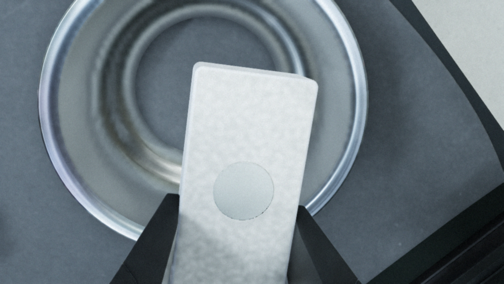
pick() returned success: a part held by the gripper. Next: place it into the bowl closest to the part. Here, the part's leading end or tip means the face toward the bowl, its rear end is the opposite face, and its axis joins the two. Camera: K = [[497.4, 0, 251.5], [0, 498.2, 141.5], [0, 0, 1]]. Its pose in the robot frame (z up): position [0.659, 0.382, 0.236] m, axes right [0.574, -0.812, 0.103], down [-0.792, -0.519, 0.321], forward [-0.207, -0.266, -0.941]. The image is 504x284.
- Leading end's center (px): (235, 171)
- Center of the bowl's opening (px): (210, 116)
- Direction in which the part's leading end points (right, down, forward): [-0.14, -0.22, 0.97]
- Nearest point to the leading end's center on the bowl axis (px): (212, 144)
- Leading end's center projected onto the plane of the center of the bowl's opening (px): (229, 139)
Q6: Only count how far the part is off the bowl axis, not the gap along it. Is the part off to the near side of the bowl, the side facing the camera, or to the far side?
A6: far
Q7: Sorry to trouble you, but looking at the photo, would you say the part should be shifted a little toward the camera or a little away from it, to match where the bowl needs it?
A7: toward
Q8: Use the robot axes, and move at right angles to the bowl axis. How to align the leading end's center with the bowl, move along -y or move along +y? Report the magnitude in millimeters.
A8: 11.7 mm +y
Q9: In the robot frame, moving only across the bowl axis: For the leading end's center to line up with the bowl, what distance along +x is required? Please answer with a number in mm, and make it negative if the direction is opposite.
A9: 3.9
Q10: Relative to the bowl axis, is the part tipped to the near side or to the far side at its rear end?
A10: Near side
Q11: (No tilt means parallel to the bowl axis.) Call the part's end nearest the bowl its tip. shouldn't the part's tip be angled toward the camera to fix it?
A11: yes
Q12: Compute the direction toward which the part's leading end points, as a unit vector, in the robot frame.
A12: [-0.10, -0.03, -0.99]
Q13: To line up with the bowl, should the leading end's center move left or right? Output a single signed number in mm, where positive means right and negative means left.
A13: -6.1
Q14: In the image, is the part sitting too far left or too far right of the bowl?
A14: Right
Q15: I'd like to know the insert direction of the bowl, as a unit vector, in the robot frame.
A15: [0.00, 0.00, -1.00]
